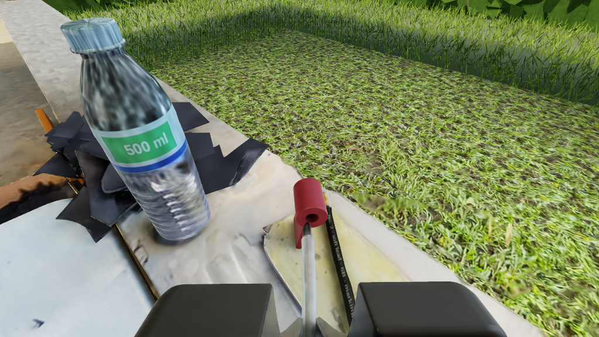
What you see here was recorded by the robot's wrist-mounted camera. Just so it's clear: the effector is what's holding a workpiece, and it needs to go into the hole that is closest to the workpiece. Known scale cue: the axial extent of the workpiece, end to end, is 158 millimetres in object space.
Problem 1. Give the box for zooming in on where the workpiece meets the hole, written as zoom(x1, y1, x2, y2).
zoom(240, 180, 340, 280)
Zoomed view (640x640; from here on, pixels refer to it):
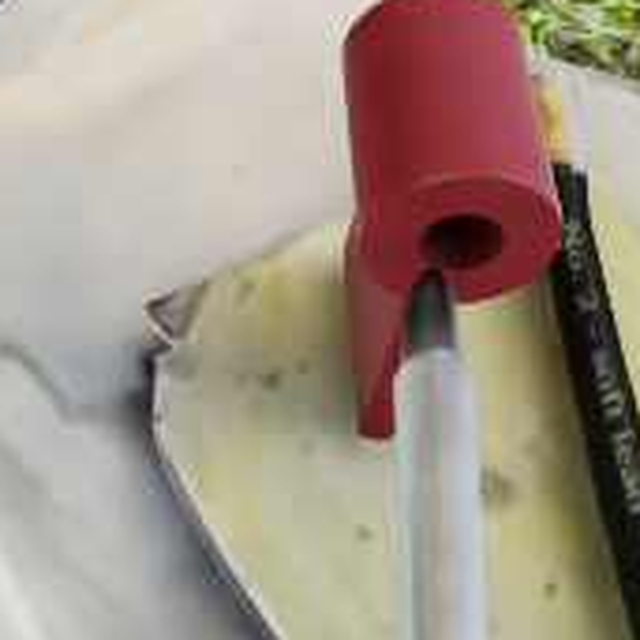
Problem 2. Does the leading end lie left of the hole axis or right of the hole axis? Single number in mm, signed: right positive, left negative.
-4.7
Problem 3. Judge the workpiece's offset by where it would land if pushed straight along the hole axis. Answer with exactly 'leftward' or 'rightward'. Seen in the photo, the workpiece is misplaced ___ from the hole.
leftward
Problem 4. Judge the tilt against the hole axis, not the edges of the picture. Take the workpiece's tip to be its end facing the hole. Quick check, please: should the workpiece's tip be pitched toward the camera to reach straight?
Yes
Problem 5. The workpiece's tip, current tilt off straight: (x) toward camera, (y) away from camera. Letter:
y
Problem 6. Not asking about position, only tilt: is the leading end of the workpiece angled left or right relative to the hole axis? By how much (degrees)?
right, 4°
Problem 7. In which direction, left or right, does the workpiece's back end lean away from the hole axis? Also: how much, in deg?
left, 4°
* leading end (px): (432,276)
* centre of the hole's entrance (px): (461,243)
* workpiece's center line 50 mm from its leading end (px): (434,546)
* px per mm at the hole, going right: 7.2
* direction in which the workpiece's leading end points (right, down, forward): [0.02, -0.41, 0.91]
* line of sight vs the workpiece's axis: 36°
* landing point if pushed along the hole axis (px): (428,246)
